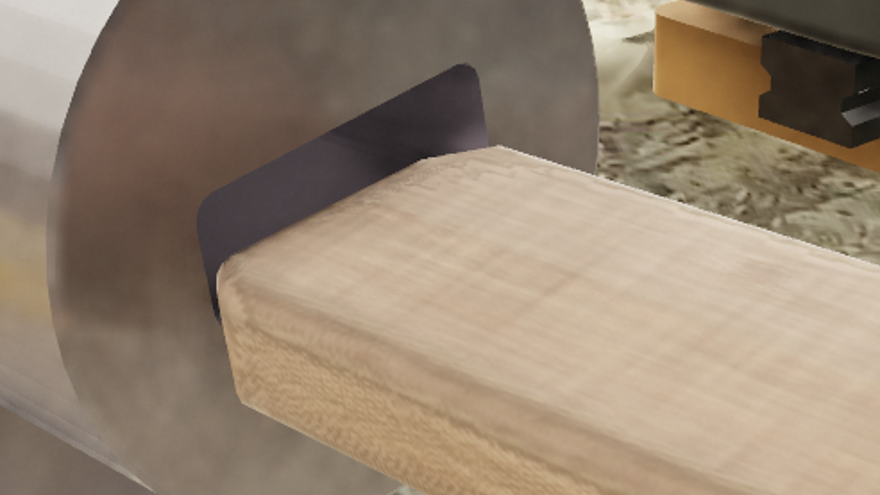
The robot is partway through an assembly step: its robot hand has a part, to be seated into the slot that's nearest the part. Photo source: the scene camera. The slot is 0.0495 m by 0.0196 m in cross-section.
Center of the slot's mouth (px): [350, 192]
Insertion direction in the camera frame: [-0.64, -0.24, 0.73]
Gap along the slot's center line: 10 mm
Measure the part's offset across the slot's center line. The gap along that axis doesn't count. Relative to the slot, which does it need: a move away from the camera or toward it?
away
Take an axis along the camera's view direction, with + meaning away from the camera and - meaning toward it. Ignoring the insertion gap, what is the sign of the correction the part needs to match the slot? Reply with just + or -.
+
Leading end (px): [336, 256]
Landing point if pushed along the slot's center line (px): [288, 236]
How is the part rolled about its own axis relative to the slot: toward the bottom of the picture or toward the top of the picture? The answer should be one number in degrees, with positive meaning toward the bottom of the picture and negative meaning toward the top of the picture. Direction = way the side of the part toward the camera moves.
-1
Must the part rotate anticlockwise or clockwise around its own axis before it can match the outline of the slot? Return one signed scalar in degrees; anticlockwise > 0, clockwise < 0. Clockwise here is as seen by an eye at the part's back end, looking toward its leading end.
1
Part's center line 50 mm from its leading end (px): [614, 363]
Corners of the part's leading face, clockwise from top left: [203, 266], [440, 146], [458, 247], [227, 371]
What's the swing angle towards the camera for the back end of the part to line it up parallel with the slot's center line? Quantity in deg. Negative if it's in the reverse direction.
-1
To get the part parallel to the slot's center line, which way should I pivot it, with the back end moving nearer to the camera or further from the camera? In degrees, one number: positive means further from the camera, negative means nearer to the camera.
1
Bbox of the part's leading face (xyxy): [203, 146, 458, 371]
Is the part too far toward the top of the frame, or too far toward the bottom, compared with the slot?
Too far toward the bottom
